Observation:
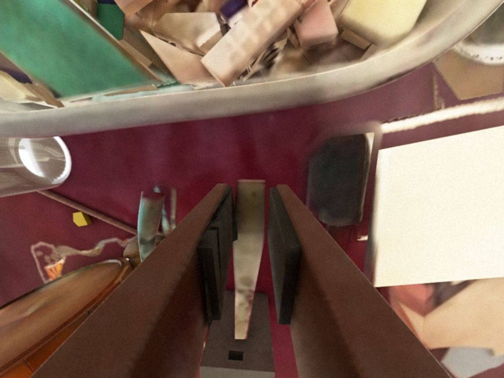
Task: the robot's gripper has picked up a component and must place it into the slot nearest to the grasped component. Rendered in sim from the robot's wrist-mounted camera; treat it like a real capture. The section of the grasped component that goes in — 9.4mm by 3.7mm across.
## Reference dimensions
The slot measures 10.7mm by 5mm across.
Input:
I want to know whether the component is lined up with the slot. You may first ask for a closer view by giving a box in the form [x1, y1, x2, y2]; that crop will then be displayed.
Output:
[180, 278, 280, 378]
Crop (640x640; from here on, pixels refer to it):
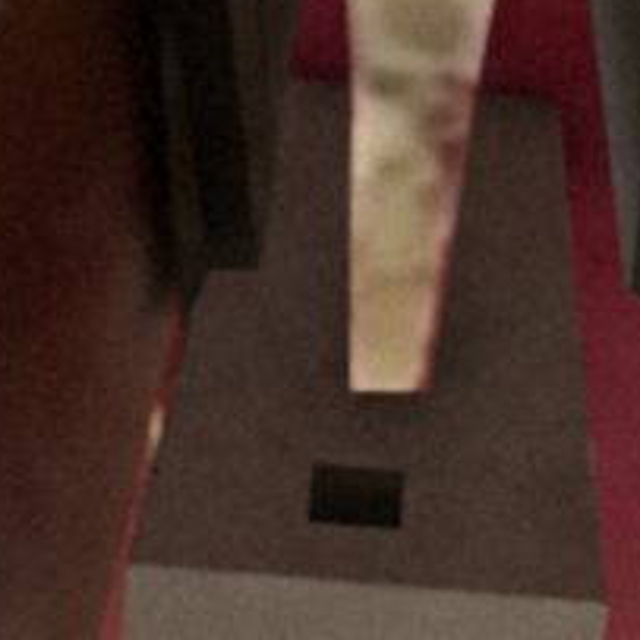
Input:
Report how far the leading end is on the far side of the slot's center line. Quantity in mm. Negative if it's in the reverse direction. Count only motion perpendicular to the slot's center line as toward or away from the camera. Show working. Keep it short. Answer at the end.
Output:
Leading end at (390, 369), slot at (356, 495)
Gap along the axis ≈ 14.4 mm
Pushed straight in, it lands at (381, 465)
Its miss has a component of 32.7 px farther from the camera
Scale that way ≈ 11.48 px/mm
Offset = 32.7 / 11.48 = 2.8 mm
Answer: 2.8
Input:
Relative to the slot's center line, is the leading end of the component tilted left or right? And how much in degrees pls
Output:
right, 1 degree
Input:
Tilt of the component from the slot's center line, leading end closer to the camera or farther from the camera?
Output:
farther
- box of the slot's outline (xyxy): [304, 462, 406, 530]
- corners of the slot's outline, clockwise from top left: (312, 462), (406, 470), (402, 530), (304, 521)
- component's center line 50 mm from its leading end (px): (411, 52)
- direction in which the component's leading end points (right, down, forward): [-0.06, 0.94, 0.35]
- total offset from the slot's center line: 3.8 mm
